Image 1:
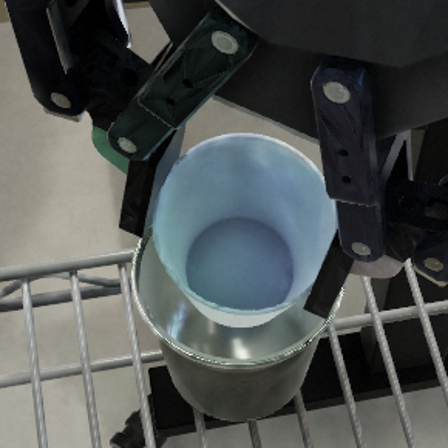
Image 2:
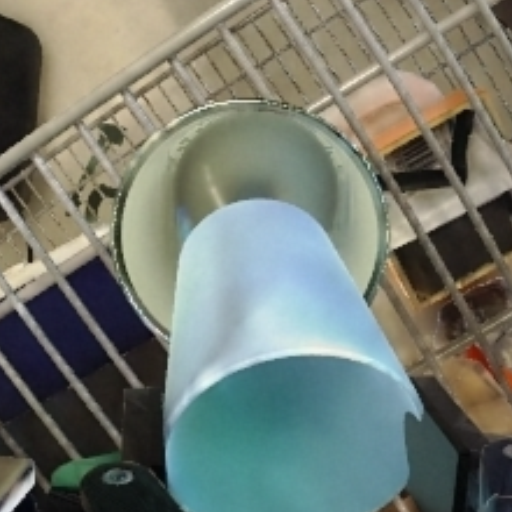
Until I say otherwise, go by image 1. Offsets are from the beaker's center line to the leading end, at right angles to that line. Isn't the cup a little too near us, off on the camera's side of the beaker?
Yes

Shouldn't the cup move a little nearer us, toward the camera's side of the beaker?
No

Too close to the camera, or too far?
Too close.

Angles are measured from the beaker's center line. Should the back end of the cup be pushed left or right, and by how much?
Left, 2°

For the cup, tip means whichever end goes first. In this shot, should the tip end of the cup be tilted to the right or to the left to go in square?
It should be tilted to the right.

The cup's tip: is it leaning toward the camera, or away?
away

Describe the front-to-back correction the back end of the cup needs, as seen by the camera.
Leaning away from the camera

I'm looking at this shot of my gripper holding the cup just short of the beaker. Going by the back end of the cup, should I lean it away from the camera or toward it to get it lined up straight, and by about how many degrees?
Away from the camera, 18°
